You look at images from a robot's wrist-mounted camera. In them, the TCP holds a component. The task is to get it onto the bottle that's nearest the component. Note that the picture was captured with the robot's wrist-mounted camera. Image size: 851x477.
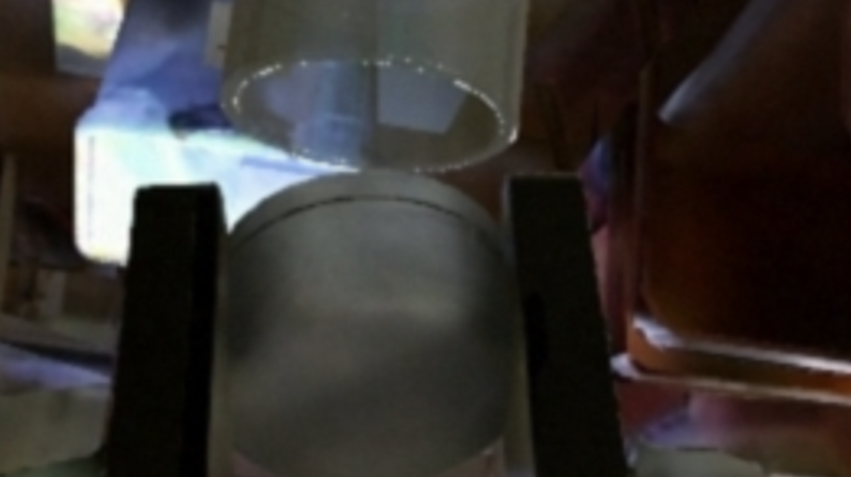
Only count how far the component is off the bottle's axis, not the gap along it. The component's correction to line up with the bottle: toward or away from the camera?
Toward
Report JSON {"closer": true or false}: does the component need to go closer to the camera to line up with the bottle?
{"closer": true}
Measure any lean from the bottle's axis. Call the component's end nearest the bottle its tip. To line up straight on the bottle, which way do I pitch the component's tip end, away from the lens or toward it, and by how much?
Toward the lens, 26°
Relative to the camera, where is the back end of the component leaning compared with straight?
Toward the camera
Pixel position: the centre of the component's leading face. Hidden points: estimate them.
[363, 272]
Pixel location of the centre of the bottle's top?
[368, 119]
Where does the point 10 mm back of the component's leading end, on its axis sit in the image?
[367, 358]
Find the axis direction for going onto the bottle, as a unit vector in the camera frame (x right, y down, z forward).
[0.08, -0.91, 0.40]
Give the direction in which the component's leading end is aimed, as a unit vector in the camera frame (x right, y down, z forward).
[-0.10, -0.65, 0.75]
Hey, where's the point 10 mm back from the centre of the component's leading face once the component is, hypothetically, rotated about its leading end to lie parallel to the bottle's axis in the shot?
[350, 381]
